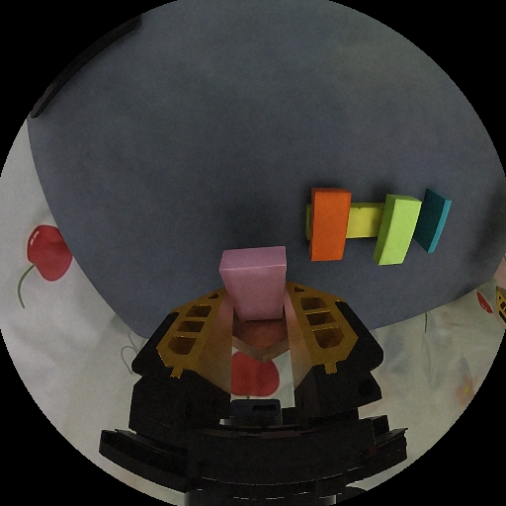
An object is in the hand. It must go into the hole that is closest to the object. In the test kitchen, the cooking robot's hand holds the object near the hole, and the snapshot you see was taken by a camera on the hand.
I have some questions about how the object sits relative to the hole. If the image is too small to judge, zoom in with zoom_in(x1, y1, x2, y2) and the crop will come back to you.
zoom_in(190, 170, 340, 320)
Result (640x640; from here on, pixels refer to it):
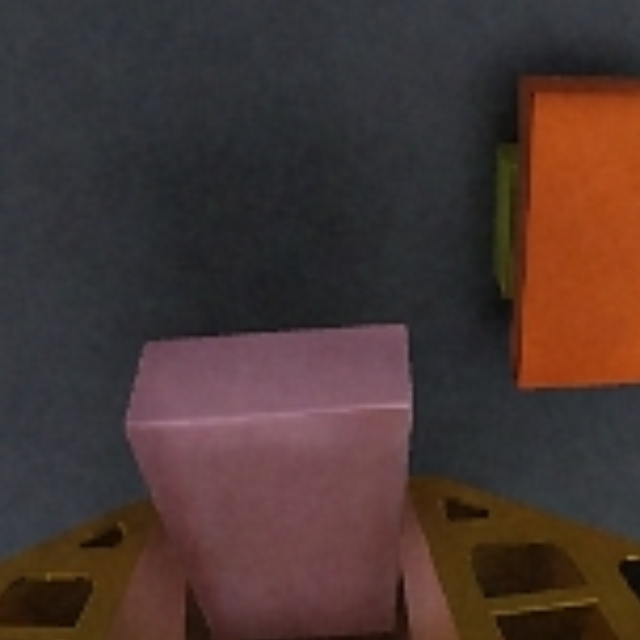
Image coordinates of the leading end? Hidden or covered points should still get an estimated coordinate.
x=305, y=608
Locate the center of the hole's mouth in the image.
x=307, y=615
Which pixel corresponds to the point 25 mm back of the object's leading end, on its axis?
x=295, y=539
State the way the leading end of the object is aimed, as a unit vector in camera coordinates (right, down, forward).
[0.10, 0.68, 0.73]
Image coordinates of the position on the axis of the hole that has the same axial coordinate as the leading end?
x=307, y=609
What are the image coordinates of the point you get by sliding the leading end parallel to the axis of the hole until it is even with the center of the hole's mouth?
x=306, y=614
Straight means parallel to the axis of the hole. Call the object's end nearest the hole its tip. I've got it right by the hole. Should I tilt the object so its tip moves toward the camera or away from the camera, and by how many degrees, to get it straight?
Tip toward the camera, 11°
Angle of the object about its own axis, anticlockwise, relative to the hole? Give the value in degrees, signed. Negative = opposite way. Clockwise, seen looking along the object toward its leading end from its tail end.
2
